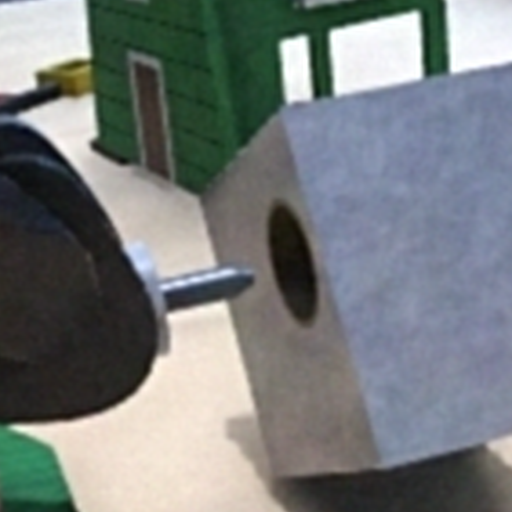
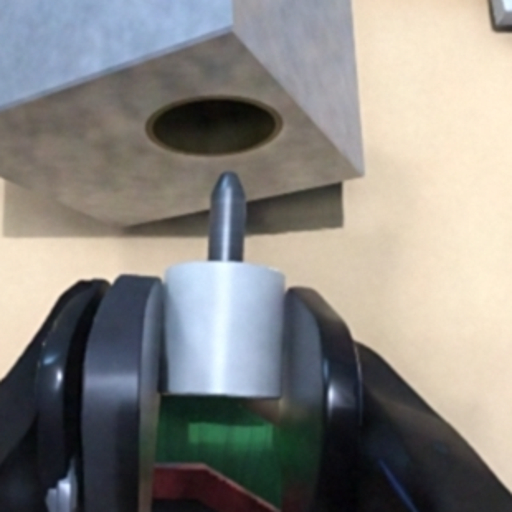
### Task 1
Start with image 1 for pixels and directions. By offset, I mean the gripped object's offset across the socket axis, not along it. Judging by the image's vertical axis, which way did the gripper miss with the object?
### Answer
Down

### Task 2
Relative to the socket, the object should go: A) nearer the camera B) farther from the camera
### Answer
B

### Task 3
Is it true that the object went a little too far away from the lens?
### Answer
No

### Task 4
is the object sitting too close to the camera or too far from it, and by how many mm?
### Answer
too close to the camera, 2.2 mm

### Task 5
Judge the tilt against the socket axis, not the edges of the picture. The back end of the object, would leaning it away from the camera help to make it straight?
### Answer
No

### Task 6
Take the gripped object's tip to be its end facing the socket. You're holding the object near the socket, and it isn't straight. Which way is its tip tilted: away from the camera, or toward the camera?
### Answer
toward
